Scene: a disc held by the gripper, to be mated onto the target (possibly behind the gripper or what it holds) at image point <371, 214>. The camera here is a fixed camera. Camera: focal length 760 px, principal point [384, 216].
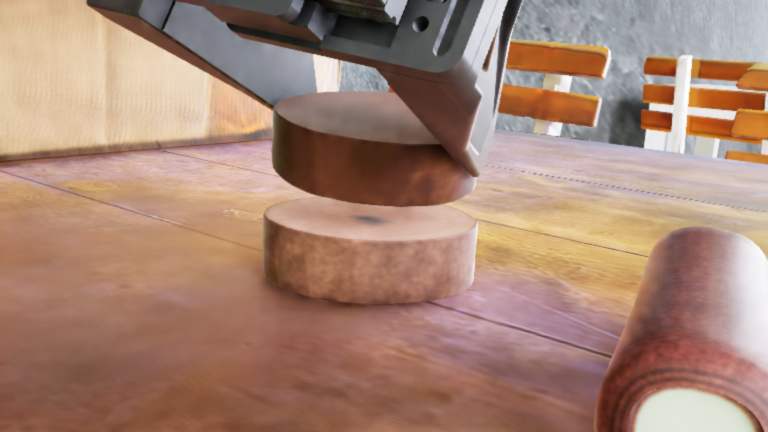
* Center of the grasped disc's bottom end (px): [375, 170]
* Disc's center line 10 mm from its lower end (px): [378, 140]
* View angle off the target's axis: 77°
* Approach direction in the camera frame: [-0.06, 0.97, 0.22]
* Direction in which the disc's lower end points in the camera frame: [-0.10, 0.93, 0.36]
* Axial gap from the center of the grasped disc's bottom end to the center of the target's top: 14.6 mm
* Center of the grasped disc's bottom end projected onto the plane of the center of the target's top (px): [373, 214]
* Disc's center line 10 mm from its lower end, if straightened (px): [377, 139]
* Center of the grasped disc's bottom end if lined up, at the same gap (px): [374, 170]

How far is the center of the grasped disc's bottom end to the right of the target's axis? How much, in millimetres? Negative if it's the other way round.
+0.5

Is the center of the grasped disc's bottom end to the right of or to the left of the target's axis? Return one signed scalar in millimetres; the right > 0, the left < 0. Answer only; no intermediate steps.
+0.5

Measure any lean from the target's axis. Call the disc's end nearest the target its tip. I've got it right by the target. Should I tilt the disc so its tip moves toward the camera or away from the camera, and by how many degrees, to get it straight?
Tip toward the camera, 8°

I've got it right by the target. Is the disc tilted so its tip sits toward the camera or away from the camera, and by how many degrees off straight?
Tip away from the camera, 8°

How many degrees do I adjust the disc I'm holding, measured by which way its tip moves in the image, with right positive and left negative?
2°
